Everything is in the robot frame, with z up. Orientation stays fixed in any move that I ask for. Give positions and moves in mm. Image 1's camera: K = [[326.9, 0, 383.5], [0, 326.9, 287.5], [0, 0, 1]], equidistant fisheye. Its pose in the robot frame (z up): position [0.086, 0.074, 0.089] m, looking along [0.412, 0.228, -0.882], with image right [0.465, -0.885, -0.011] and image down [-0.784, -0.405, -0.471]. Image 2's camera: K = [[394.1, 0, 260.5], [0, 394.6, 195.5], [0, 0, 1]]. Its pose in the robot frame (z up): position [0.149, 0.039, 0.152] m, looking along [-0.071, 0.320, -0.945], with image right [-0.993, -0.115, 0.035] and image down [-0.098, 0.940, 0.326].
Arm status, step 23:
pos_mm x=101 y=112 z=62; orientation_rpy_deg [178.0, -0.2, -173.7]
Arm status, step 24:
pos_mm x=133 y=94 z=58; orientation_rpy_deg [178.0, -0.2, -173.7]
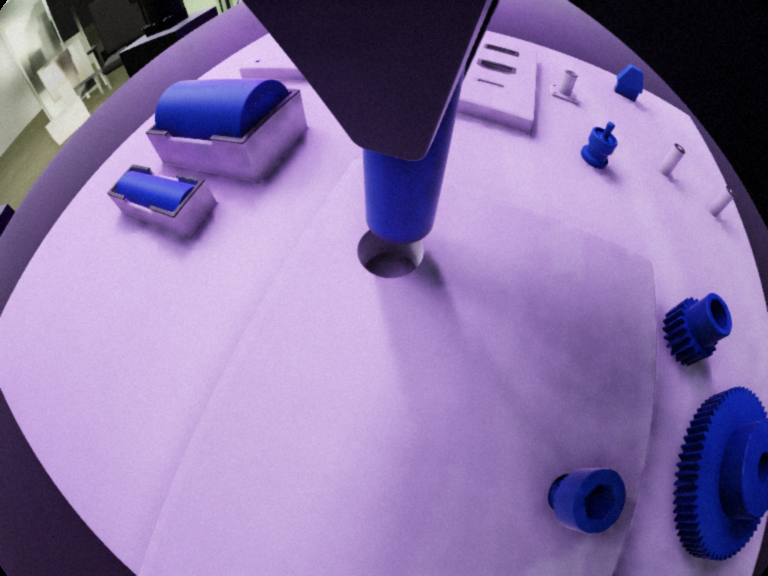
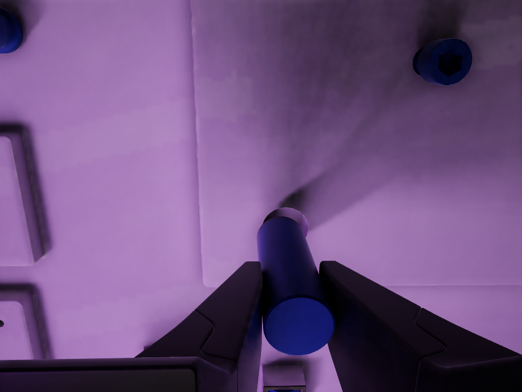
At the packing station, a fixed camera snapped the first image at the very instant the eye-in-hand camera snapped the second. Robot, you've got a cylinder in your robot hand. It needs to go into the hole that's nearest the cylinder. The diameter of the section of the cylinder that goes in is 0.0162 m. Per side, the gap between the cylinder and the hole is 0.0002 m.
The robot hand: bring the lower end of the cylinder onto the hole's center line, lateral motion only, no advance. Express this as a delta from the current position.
x=-3 y=1 z=0
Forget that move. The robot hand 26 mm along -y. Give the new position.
x=133 y=68 z=58
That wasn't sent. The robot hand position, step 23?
x=101 y=112 z=62
